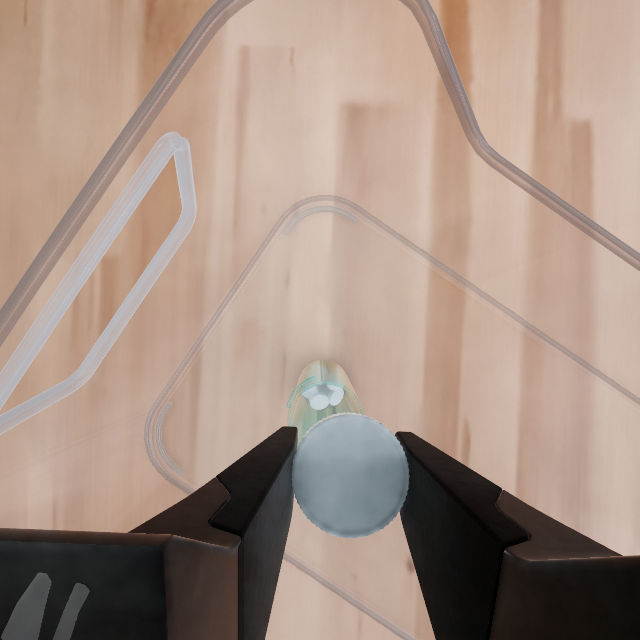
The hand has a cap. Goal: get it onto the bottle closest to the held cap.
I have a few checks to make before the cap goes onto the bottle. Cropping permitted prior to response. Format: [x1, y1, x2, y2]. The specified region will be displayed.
[230, 300, 500, 570]
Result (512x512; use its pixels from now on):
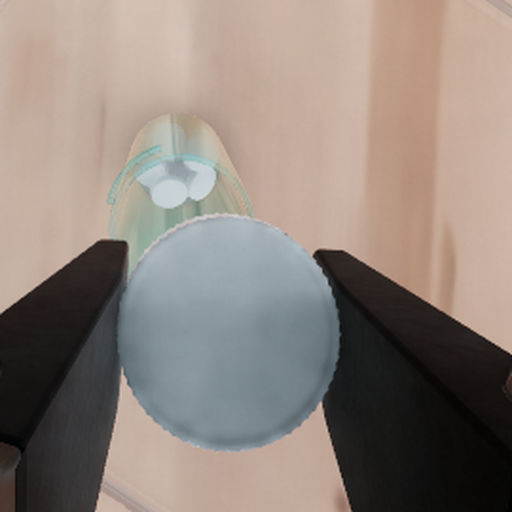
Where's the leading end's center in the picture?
(224, 321)
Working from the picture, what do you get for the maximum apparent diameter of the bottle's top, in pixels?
148 px
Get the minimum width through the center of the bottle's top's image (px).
144 px
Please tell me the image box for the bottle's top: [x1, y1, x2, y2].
[108, 154, 256, 301]
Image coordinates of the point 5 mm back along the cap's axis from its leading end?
(227, 329)
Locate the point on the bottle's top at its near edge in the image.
(172, 154)
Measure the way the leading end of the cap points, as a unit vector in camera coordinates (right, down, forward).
[-0.01, 0.18, 0.98]
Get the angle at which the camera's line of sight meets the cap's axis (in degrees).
11°
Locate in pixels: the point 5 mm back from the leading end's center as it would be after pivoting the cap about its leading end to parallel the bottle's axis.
(227, 337)
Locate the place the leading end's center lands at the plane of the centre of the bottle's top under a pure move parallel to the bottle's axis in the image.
(213, 262)
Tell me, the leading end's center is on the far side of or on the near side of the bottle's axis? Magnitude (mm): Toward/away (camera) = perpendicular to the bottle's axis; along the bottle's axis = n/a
far side, 6.1 mm
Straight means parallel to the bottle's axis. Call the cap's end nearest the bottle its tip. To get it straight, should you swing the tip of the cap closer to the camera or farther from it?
closer
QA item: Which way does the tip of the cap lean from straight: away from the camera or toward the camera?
The tip leans 11° away from the camera.
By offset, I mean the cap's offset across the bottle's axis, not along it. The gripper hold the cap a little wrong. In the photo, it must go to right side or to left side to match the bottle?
Left side
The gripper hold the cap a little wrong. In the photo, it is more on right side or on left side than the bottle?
Right side
